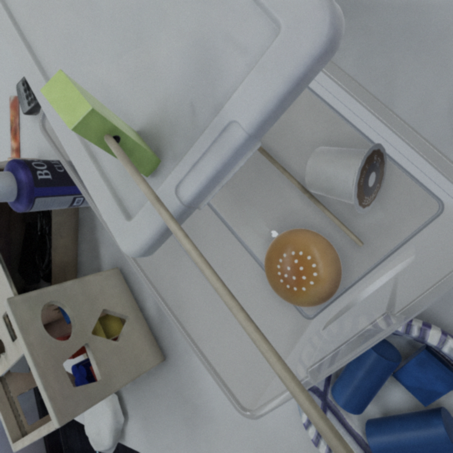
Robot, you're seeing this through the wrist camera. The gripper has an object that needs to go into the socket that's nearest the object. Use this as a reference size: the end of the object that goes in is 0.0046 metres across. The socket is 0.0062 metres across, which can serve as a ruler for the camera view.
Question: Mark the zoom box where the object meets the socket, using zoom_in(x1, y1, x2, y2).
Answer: zoom_in(60, 90, 160, 190)
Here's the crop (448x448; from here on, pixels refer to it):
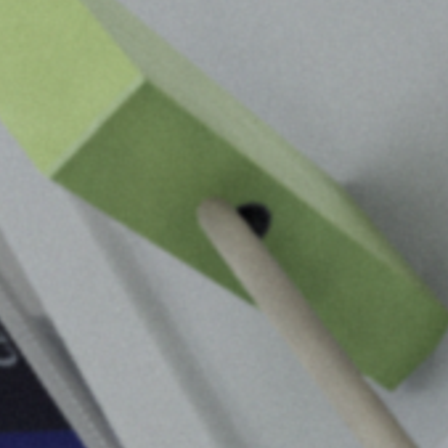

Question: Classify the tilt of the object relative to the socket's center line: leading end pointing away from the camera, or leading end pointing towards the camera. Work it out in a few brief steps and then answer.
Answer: If it were straight, the object would be seen about 48° from end-on
It's seen about 46° from end-on
Its tail end leans 48 - 46 = 2° towards the camera, so its leading end points away from the camera
Answer: Away

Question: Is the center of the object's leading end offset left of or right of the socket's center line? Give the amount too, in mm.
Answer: Left, 1.7 mm

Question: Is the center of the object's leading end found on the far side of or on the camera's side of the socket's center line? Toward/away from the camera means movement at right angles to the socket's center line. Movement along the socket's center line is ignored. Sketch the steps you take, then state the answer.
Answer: Leading end at [210, 207], socket at [244, 226]
Gap along the axis ≈ 1.5 mm
Pushed straight in, it lands at [203, 199]
Its miss has a component of 46.5 px towards the camera
Scale that way ≈ 6.03 px/mm
Offset = 46.5 / 6.03 = 7.7 mm
Answer: Camera's side

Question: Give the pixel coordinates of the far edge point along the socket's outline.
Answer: [256, 240]

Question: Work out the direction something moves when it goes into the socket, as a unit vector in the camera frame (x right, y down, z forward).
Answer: [-0.62, -0.71, 0.33]

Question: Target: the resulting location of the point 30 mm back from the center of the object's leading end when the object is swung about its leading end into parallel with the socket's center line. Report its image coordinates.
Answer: [349, 378]
